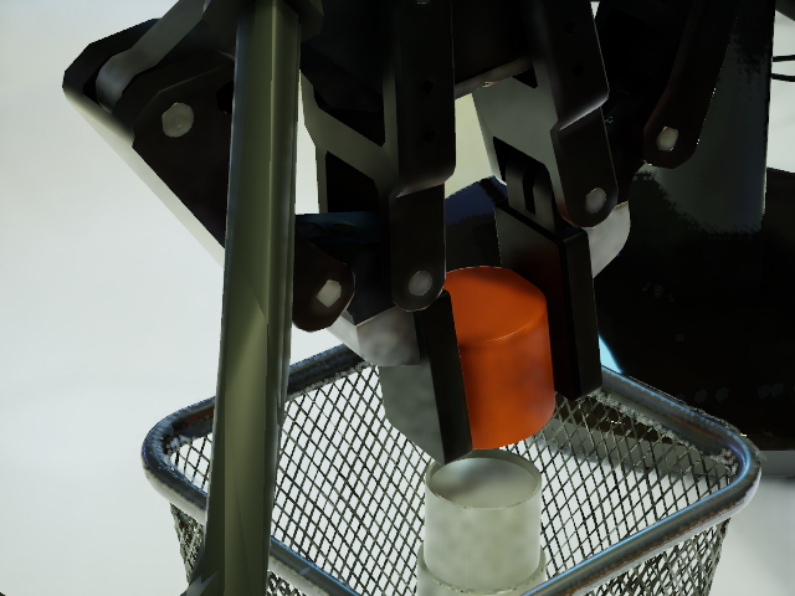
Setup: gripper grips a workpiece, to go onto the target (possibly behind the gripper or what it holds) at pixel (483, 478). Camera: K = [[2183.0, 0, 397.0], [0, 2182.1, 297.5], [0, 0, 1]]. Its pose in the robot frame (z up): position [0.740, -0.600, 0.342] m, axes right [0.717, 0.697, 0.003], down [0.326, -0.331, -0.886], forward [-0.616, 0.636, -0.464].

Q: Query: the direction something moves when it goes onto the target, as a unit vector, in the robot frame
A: [0.00, 0.00, -1.00]

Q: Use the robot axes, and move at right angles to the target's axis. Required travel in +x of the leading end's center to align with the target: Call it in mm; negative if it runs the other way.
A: -2.1

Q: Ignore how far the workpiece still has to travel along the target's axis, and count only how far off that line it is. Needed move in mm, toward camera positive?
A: -2.9 mm

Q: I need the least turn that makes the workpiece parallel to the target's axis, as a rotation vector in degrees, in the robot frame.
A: [-9, 0, 0]

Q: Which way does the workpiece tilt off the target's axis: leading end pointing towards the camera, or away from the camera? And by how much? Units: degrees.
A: Away, 7°

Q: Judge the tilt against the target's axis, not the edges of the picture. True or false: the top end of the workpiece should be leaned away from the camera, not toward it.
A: True

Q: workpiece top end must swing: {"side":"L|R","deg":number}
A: {"side":"R","deg":6}

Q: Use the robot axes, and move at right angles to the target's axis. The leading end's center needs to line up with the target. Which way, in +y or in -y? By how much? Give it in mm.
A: +y, 2.0 mm

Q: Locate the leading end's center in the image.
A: (486, 406)

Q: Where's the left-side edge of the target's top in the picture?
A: (424, 476)

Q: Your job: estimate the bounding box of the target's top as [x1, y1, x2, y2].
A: [426, 447, 541, 509]

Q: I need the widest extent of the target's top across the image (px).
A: 115 px

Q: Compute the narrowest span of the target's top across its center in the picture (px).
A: 62 px

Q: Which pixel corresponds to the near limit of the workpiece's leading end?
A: (486, 450)

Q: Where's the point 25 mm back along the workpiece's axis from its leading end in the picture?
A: (475, 304)

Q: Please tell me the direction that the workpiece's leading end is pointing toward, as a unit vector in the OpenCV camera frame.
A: [0.11, 0.82, 0.56]

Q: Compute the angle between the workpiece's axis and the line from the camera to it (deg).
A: 53°

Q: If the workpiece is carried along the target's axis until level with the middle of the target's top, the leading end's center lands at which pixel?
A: (484, 485)
